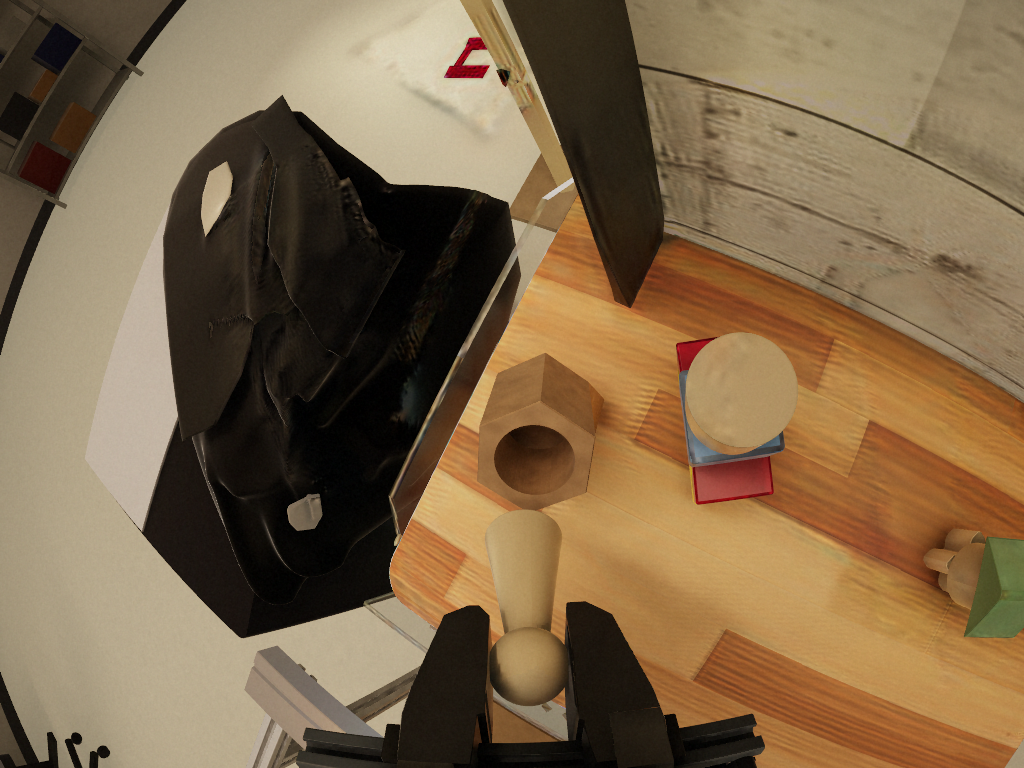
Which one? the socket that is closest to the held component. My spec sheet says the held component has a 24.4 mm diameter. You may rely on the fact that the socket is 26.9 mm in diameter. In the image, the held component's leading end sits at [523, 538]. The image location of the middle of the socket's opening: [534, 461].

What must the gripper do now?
Tilt the held component's tail end 6.0° to the left, pivoting on its leading end. Move the held component 17.6 mm nearer to the camera. Then guide it straight in.
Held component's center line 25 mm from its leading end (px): [525, 596]
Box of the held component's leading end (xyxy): [484, 508, 562, 566]
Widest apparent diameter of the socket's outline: 81 px
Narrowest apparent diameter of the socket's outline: 69 px
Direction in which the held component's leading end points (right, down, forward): [-0.01, -0.39, 0.92]
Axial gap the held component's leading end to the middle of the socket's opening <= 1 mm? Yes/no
No
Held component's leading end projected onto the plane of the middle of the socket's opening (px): [527, 504]
